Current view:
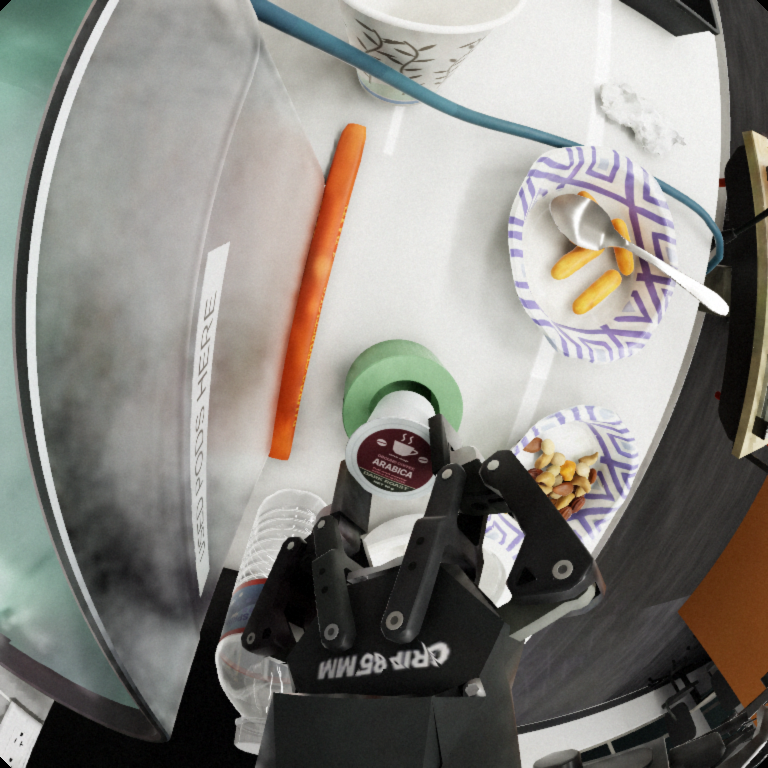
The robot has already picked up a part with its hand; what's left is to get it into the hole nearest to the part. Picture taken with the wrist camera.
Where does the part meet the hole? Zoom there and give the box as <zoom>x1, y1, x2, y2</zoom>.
<zoom>370, 370, 500, 500</zoom>
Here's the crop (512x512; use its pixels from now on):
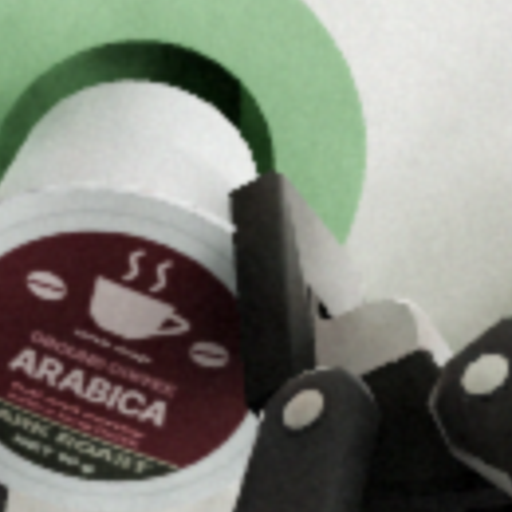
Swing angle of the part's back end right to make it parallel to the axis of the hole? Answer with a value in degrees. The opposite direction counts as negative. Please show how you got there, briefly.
Leading end at (137, 186)
30 mm back along its center line: (116, 299)
If it were straight, that would be at (164, 280)
The difference has a component of 51.5 px left
At about 7.67 px/mm, that's 51.5 / 7.67 = 6.7 mm
Its back end leans asin(6.7 / 30) = 13° that way, so its leading end points right
Answer: 13
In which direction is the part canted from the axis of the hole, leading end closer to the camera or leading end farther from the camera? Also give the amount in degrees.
Closer, 2°
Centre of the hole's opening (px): (133, 176)
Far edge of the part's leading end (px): (167, 286)
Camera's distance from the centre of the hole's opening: 22.0 cm
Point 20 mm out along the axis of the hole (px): (150, 234)
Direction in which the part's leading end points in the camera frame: [0.14, -0.41, 0.90]
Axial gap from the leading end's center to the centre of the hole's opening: 3.8 mm
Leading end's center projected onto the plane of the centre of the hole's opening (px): (134, 176)
